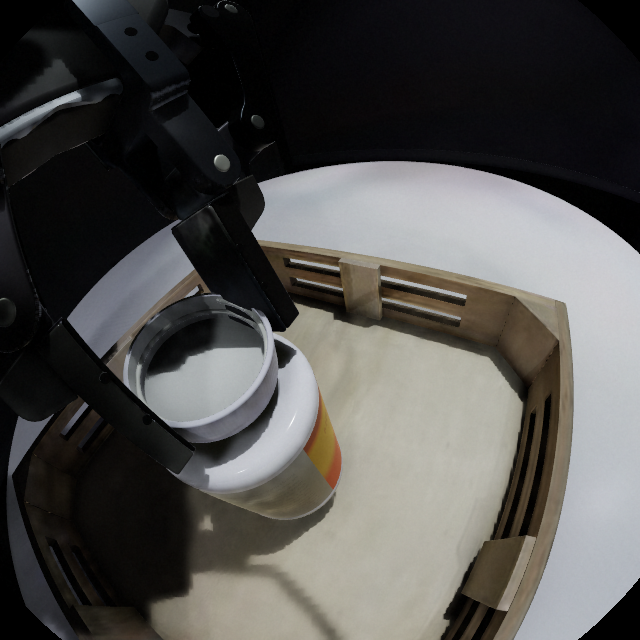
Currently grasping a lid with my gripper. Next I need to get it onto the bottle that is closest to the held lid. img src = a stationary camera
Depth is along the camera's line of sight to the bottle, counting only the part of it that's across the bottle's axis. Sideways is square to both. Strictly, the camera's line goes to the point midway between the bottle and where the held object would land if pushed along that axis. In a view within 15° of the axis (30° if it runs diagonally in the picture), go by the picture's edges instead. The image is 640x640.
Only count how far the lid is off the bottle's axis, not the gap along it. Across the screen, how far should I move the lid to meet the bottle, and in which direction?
1 mm to the left

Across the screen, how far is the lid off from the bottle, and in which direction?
1 mm to the right

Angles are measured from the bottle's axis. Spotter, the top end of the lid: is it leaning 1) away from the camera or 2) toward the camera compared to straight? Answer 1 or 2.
2

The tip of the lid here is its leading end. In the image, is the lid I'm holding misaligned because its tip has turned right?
No

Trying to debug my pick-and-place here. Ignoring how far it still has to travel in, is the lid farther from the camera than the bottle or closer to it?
Farther
